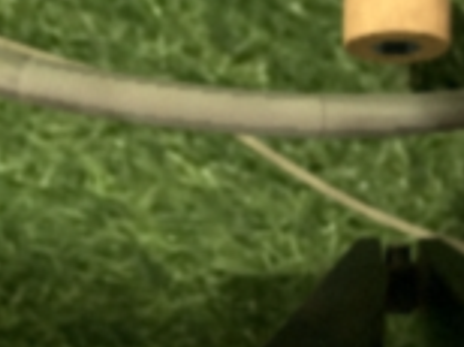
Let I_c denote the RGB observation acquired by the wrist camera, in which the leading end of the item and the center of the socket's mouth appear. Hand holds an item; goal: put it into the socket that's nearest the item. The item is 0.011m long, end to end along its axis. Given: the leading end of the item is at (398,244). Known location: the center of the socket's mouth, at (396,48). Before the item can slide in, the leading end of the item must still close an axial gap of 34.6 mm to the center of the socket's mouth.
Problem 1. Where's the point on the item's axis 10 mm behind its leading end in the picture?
(397,298)
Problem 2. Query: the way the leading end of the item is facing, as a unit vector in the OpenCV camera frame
[0.01, -0.99, -0.12]
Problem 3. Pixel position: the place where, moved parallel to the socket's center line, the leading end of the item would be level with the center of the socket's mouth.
(398,54)
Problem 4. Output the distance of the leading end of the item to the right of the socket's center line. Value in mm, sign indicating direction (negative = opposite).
0.4
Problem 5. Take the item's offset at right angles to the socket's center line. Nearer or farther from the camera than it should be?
farther
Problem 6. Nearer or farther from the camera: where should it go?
nearer
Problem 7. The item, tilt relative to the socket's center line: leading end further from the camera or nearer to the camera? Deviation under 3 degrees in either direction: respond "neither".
nearer
